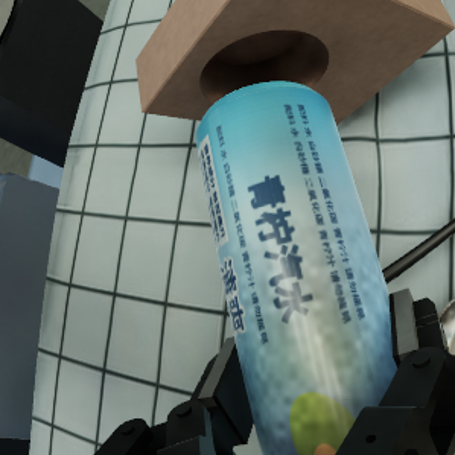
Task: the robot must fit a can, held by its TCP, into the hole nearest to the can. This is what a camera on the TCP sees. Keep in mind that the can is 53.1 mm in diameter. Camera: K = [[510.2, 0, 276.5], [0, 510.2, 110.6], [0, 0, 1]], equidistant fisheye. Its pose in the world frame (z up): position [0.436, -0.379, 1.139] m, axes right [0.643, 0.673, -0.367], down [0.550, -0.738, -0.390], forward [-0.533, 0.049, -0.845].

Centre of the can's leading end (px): (261, 115)
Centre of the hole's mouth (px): (265, 74)
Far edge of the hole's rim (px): (273, 106)
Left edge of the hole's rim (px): (201, 92)
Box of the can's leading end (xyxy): [200, 79, 320, 145]
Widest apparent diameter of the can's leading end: 123 px
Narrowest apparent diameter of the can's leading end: 61 px
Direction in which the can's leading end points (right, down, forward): [-0.23, -0.84, 0.49]
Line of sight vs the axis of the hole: 56°
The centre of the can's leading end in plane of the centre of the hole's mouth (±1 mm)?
No
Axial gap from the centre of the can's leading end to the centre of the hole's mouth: 18 mm
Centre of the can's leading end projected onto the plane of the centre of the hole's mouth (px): (251, 78)
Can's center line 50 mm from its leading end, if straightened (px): (293, 236)
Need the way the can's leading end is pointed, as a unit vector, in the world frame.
[-0.87, 0.49, 0.00]
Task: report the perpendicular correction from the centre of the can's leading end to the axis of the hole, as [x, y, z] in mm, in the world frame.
[2.8, 5.2, -1.5]
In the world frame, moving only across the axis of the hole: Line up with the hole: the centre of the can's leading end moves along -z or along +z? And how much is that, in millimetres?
-z, 1 mm
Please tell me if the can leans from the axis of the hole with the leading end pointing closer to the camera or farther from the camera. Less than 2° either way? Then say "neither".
neither
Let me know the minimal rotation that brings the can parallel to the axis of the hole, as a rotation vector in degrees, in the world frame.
[0, 0, 1]
